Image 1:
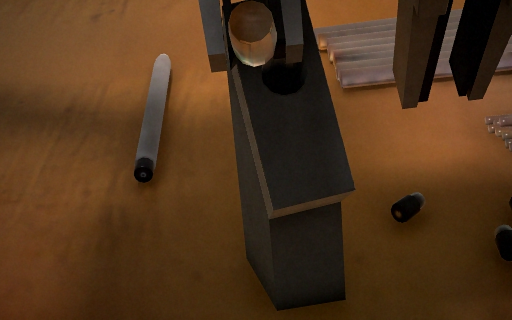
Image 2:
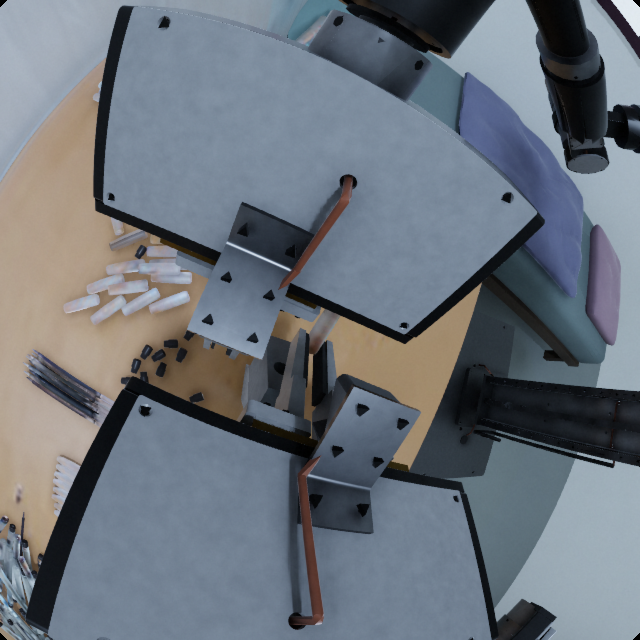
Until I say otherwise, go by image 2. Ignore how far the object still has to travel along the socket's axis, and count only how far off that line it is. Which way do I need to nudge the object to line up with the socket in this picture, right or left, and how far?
Left, 9 mm

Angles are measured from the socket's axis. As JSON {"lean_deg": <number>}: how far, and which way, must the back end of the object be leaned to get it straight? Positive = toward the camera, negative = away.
{"lean_deg": 7}

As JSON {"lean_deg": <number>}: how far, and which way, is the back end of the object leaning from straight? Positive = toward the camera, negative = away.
{"lean_deg": -7}
